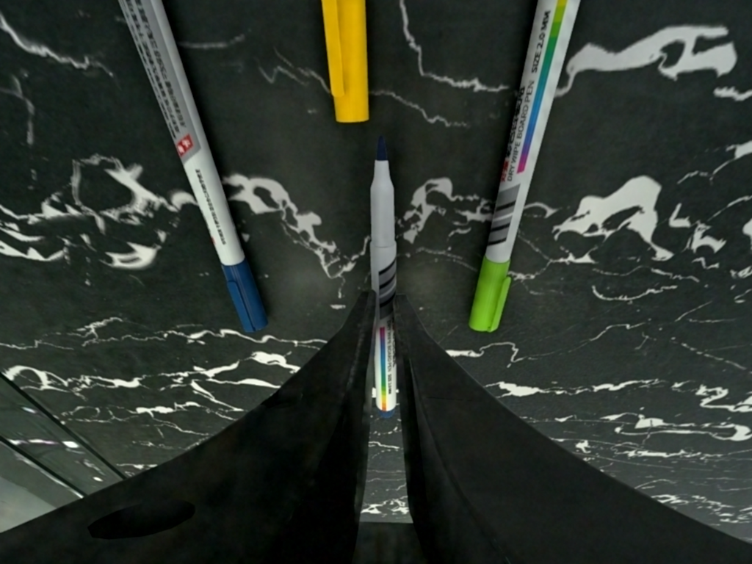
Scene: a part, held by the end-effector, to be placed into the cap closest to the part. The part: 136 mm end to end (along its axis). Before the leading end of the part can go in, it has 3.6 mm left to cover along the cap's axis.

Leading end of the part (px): [381, 135]
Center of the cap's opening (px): [352, 119]
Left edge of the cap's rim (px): [338, 120]
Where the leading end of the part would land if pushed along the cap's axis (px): [380, 122]
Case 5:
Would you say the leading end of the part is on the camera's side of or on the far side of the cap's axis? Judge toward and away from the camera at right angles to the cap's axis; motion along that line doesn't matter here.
Camera's side
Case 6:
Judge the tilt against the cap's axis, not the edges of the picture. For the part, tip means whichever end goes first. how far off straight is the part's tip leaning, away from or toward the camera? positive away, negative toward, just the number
+6°
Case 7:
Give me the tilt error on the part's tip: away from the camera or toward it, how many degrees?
Away from the camera, 6°
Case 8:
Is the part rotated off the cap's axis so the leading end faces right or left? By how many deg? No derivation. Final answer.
0 degrees
